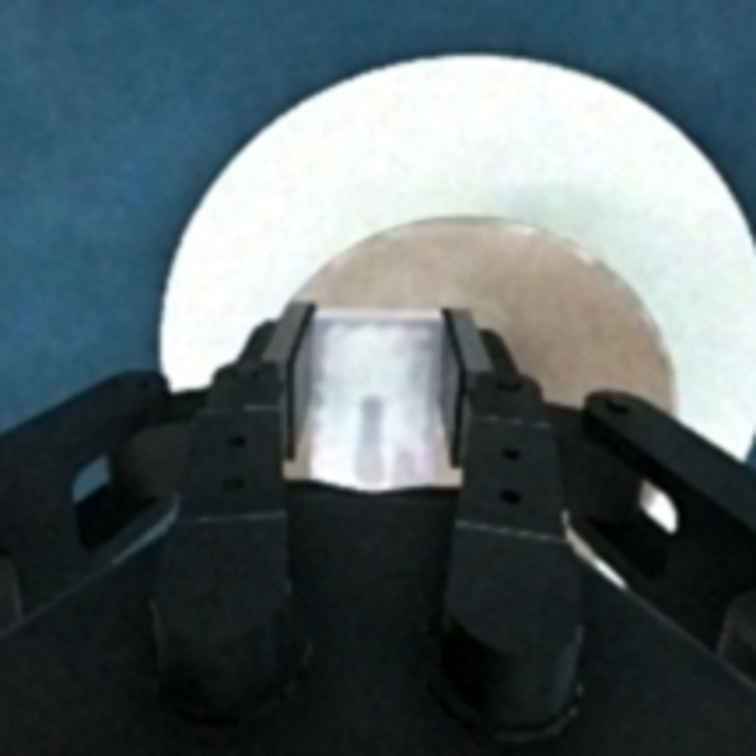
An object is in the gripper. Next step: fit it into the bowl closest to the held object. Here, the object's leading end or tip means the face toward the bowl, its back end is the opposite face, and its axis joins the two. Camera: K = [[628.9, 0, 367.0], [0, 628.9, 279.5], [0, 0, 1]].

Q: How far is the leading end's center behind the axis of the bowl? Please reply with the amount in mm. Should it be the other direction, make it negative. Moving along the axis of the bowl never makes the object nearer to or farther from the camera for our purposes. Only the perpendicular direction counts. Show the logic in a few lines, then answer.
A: Leading end at [374, 416], bowl at [460, 429]
Gap along the axis ≈ 11.6 mm
Pushed straight in, it lands at [375, 397]
Its miss has a component of 37.6 px toward the viewer
Scale that way ≈ 3.31 px/mm
Offset = 37.6 / 3.31 = 11.4 mm
Final answer: -11.4

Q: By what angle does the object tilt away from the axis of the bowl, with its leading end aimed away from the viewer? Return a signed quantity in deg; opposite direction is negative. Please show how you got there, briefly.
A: If it were straight, the object would be seen about 26° from end-on
It's seen about 21° from end-on
Its back end leans 26 - 21 = 5° toward the viewer, so its leading end points away from the viewer
Final answer: 5

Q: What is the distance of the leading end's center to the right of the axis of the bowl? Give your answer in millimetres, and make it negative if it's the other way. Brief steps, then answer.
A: Leading end at [374, 416], bowl at [460, 429]
Gap along the axis ≈ 11.6 mm
Pushed straight in, it lands at [375, 397]
Its miss has a component of 82.3 px to the left
Scale that way ≈ 3.59 px/mm
Offset = 82.3 / 3.59 = 22.9 mm
Final answer: -22.9

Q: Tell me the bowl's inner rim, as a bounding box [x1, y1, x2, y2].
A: [257, 226, 669, 604]

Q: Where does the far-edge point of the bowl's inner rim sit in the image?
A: [472, 605]

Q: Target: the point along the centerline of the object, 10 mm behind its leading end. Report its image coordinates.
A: [373, 431]

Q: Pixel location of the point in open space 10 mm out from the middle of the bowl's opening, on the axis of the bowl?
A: [464, 447]

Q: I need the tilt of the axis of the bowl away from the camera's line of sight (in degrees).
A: 27°

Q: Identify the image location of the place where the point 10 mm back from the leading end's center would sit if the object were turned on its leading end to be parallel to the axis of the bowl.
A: [372, 434]
